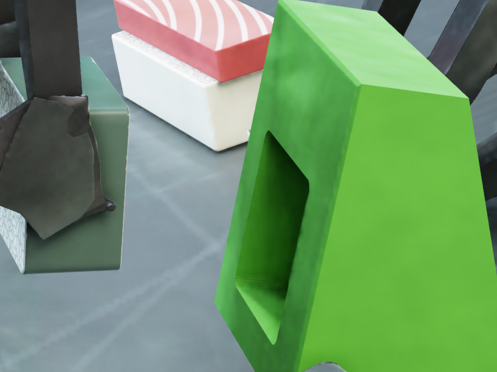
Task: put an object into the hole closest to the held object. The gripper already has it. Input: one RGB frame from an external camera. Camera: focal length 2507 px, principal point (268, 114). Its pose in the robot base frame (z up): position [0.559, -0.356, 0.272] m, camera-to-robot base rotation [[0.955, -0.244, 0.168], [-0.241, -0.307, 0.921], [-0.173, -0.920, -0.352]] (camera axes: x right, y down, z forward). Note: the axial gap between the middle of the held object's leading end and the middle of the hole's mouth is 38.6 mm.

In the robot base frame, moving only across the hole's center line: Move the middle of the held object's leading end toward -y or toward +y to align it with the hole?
-y
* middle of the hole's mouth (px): (270, 235)
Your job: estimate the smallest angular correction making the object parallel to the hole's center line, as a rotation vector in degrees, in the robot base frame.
[-1, 8, -3]
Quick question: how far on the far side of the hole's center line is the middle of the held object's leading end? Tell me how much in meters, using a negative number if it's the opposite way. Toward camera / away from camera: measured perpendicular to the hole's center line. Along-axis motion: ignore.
0.000
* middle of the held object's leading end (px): (105, 161)
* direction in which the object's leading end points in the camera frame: [0.95, -0.03, 0.30]
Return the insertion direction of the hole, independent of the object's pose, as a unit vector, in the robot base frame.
[0.93, 0.00, -0.38]
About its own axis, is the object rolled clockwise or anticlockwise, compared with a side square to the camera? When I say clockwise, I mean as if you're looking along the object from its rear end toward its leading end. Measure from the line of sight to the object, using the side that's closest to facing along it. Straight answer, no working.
clockwise
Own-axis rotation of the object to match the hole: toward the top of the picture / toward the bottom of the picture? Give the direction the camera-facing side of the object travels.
up
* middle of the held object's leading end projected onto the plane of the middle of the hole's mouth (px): (276, 181)
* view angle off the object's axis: 76.3°
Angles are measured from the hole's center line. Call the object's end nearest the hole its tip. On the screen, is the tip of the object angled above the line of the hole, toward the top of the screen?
Yes
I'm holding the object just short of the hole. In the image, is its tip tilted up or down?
Up
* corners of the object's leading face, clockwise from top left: (90, 53), (131, 109), (121, 273), (81, 209)
